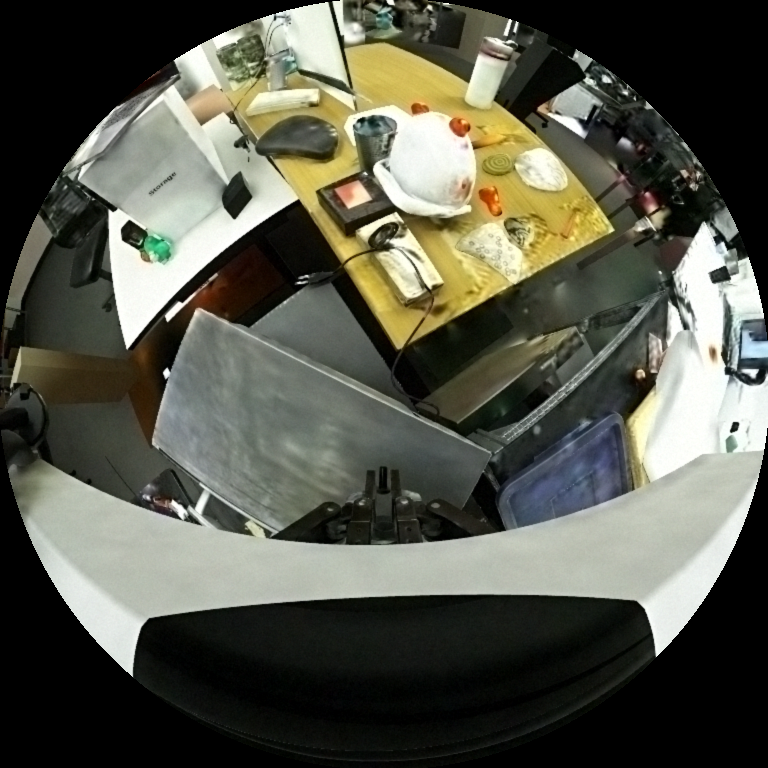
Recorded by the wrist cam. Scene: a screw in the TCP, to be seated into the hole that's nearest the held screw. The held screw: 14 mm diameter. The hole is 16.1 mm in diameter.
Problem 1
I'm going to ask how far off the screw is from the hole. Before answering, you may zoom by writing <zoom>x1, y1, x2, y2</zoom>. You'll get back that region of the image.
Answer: <zoom>330, 440, 450, 560</zoom>
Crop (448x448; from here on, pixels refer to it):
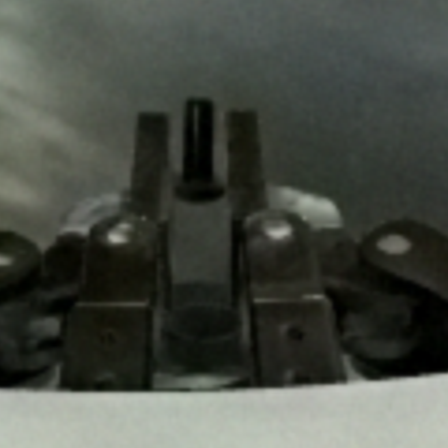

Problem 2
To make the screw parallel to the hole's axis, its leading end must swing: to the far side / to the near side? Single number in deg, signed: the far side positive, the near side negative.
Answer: 6

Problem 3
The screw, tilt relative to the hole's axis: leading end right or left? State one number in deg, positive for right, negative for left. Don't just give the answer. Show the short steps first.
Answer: Leading end at [197, 200]
20 mm back along its center line: [198, 107]
If it were straight, that would be at [198, 109]
The difference has a component of 0.5 px right
At about 4.99 px/mm, that's 0.5 / 4.99 = 0.1 mm
Its tail end leans asin(0.1 / 20) = 0° that way
Answer: 0

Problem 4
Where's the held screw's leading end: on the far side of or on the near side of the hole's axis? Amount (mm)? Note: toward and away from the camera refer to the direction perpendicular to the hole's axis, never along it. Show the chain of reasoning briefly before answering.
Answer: Leading end at [197, 200], hole at [205, 321]
Gap along the axis ≈ 34.4 mm
Pushed straight in, it lands at [194, 342]
Its miss has a component of 20.8 px to the near side
Scale that way ≈ 2.19 px/mm
Offset = 20.8 / 2.19 = 9.5 mm
Answer: near side, 9.5 mm
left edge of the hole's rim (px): [168, 320]
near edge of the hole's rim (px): [205, 339]
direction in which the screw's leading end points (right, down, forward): [-0.02, 0.99, -0.12]
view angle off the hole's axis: 60 deg
